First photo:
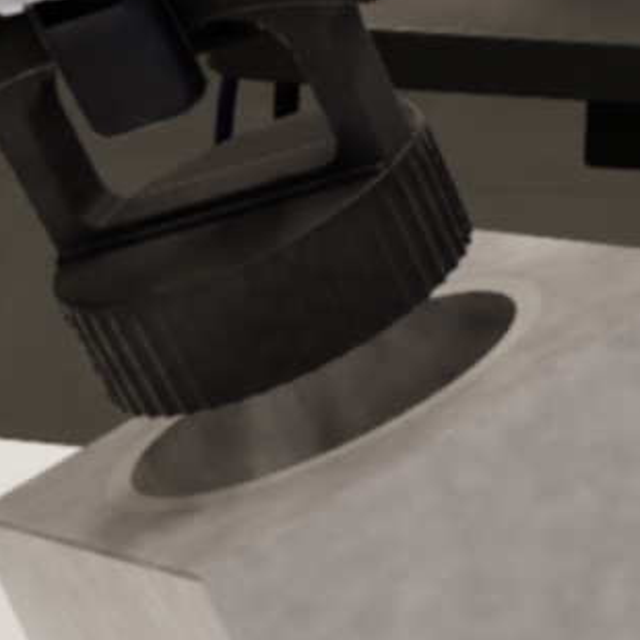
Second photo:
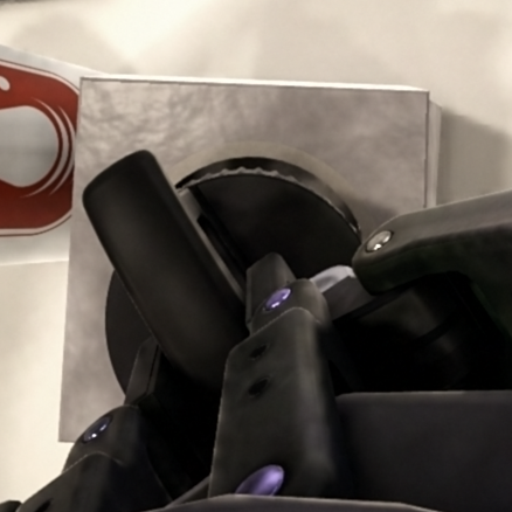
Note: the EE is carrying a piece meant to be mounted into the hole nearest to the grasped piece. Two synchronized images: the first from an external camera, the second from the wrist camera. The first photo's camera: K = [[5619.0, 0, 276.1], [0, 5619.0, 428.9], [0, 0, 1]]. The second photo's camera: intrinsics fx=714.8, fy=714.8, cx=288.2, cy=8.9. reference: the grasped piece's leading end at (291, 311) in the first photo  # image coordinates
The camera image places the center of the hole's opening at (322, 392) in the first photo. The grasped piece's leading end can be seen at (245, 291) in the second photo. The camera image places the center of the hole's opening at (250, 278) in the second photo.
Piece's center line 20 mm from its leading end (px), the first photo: (240, 210)
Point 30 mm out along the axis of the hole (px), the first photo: (248, 237)
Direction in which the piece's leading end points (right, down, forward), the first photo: [0.43, 0.84, 0.33]
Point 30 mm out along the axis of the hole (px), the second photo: (244, 313)
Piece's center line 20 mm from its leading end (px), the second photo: (244, 312)
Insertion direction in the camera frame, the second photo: [0.00, 0.07, 1.00]
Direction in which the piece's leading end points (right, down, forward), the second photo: [-0.05, 0.13, 0.99]
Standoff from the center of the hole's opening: 15.3 mm
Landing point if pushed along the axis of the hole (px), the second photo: (248, 275)
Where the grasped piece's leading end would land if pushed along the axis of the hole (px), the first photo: (328, 390)
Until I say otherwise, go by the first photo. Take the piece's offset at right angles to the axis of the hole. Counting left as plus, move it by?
1.1 mm
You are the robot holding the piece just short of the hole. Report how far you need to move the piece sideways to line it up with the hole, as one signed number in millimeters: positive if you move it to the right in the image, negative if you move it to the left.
-1.1 mm
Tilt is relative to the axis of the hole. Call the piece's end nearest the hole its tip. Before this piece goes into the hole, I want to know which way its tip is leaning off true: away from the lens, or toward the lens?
Away from the lens
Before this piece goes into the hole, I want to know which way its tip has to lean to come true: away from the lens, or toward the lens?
Toward the lens
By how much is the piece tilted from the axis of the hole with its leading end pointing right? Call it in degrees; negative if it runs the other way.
1
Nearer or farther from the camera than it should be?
nearer
